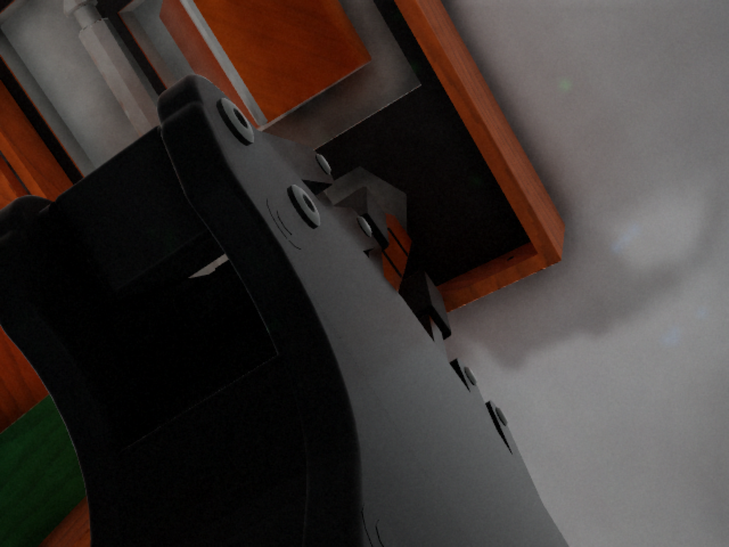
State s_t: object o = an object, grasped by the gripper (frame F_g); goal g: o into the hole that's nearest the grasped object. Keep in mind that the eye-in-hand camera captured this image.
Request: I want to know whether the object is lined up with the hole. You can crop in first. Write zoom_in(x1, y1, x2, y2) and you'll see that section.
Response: zoom_in(210, 80, 490, 360)
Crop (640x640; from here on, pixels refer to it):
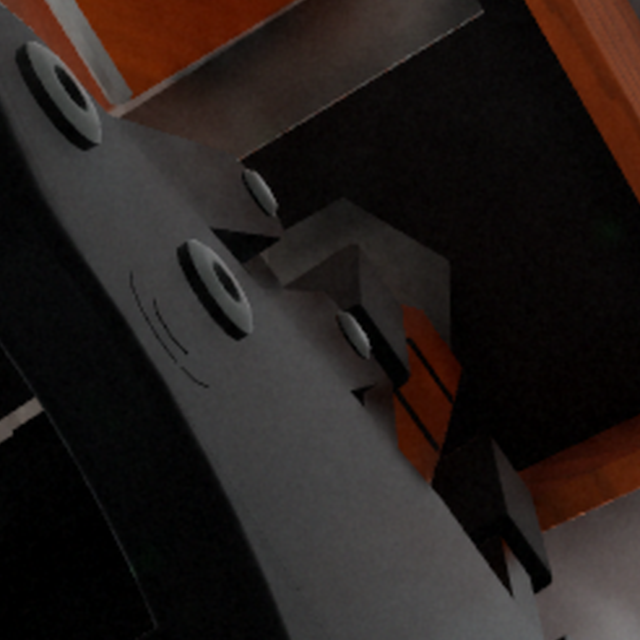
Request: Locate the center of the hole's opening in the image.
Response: (348, 314)
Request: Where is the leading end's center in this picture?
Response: (370, 374)
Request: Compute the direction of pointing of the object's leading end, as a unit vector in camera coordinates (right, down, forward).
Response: [0.18, -0.49, 0.85]
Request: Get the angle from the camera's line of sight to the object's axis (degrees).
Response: 29.5
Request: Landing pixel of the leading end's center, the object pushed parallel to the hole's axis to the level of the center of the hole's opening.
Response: (376, 366)
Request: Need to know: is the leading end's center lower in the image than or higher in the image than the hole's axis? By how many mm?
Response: 4.5 mm lower
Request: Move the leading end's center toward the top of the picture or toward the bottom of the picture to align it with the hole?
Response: Up
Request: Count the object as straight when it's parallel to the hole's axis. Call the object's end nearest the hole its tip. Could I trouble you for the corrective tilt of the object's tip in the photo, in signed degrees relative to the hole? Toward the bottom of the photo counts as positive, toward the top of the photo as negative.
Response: +7.4°
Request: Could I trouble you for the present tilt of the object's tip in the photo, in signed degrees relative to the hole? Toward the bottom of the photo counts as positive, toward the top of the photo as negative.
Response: -7.4°
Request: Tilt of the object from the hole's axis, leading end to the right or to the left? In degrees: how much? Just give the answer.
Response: 4.6° left
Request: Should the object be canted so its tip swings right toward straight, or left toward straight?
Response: Right
